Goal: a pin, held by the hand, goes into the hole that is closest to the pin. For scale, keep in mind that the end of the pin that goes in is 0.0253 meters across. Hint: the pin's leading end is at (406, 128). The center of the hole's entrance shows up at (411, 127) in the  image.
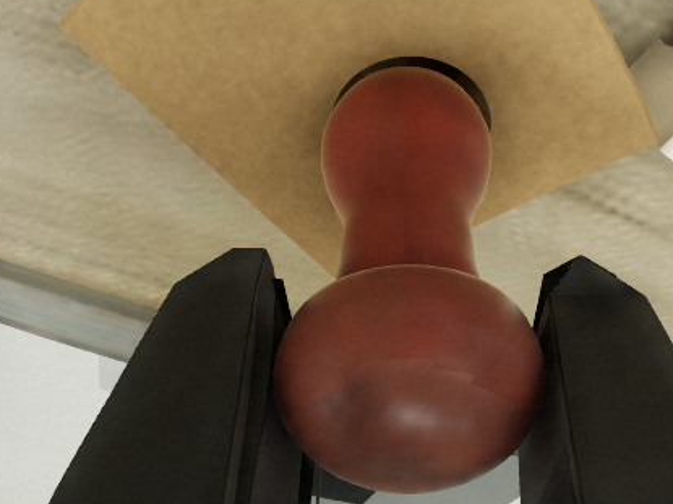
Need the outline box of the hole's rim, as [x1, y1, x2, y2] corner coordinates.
[331, 56, 491, 188]
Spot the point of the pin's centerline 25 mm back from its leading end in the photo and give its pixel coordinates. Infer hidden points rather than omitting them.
(407, 235)
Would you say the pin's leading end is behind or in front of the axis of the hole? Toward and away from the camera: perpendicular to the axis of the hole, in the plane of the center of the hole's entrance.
in front
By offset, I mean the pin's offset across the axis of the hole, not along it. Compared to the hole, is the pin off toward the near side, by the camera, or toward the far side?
Toward the near side, 1.7 mm.
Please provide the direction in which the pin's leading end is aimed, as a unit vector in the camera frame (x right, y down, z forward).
[-0.02, -0.74, 0.67]
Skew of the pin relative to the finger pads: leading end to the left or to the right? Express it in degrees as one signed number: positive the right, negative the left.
-1
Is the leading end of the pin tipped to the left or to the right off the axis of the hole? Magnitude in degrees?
1° left
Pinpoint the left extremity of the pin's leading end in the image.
(332, 129)
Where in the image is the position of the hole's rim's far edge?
(409, 188)
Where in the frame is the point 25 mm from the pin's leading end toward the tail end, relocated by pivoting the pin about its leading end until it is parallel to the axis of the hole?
(403, 237)
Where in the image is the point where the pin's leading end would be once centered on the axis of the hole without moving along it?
(411, 137)
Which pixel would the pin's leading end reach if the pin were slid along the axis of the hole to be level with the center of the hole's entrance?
(406, 118)
